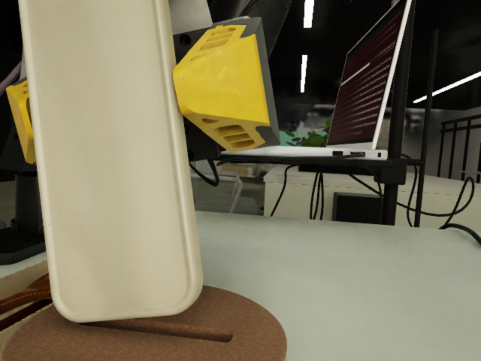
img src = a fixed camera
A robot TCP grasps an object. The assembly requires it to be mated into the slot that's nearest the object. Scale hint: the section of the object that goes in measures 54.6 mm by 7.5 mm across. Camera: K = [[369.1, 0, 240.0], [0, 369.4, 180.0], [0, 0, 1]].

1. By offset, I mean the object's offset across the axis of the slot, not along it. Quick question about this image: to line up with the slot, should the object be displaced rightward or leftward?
It should be displaced rightward.

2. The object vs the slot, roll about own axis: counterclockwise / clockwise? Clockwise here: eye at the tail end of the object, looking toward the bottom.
clockwise

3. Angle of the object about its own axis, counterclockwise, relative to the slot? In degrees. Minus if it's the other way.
-3
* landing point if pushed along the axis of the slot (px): (128, 331)
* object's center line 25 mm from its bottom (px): (120, 246)
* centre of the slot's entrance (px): (156, 327)
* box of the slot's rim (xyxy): [76, 313, 234, 343]

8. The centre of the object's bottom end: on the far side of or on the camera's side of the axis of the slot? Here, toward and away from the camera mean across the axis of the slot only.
camera's side

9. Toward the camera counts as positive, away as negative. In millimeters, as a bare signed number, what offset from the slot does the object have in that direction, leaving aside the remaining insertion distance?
2

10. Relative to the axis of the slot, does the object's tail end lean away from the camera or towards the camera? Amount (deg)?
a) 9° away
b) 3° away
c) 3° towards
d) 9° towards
a
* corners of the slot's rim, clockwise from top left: (76, 324), (89, 313), (234, 330), (231, 343)
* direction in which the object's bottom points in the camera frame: [0.13, 0.99, -0.04]
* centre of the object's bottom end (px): (128, 318)
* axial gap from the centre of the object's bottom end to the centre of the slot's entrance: 5 mm
